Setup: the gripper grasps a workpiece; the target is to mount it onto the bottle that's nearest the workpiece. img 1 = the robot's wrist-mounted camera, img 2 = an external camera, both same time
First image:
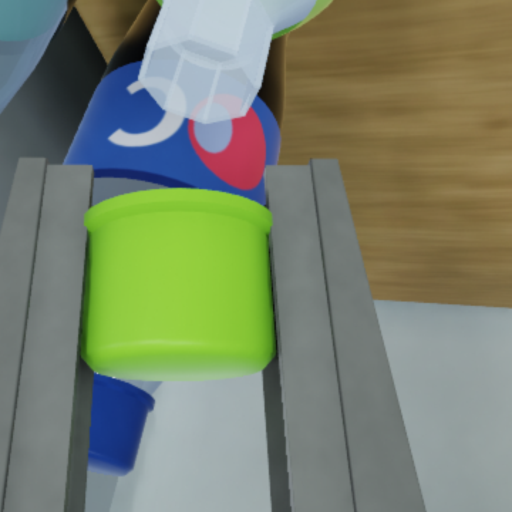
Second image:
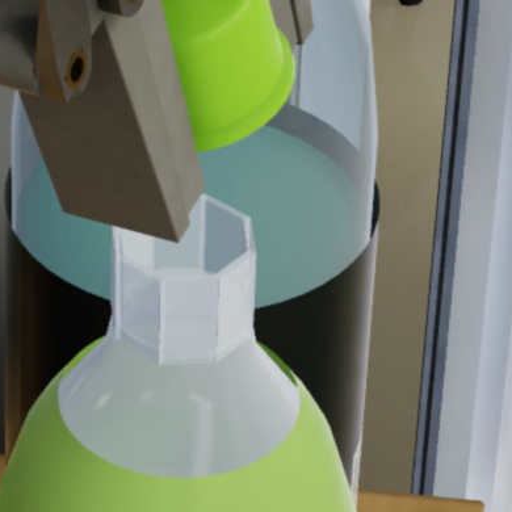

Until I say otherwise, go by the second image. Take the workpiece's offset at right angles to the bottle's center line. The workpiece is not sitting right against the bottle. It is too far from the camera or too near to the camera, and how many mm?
Too near to the camera, by 6.4 mm.

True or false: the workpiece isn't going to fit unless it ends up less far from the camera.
False

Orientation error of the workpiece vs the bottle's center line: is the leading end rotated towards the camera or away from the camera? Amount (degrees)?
8.5 degrees away

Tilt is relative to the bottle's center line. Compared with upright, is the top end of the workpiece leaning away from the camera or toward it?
toward

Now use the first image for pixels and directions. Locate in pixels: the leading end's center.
[178, 228]

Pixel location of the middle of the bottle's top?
[197, 82]

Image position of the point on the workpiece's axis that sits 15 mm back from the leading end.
[178, 317]

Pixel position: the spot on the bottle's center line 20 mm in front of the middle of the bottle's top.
[175, 155]

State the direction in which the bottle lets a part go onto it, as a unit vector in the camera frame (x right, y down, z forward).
[0.22, -0.78, 0.58]

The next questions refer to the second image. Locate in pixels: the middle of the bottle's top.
[183, 236]

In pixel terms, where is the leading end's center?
[201, 84]

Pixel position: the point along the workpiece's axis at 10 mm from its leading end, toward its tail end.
[188, 42]

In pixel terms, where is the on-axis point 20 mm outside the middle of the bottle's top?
[186, 147]

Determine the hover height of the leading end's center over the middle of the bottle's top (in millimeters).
38.2

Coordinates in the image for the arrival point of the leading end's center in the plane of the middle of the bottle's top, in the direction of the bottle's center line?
[194, 259]

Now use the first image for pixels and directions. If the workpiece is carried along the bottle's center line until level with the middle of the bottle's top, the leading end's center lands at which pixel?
[221, 71]

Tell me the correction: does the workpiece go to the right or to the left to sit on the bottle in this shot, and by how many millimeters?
To the left, 4.1 millimeters

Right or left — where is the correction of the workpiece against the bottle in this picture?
Left
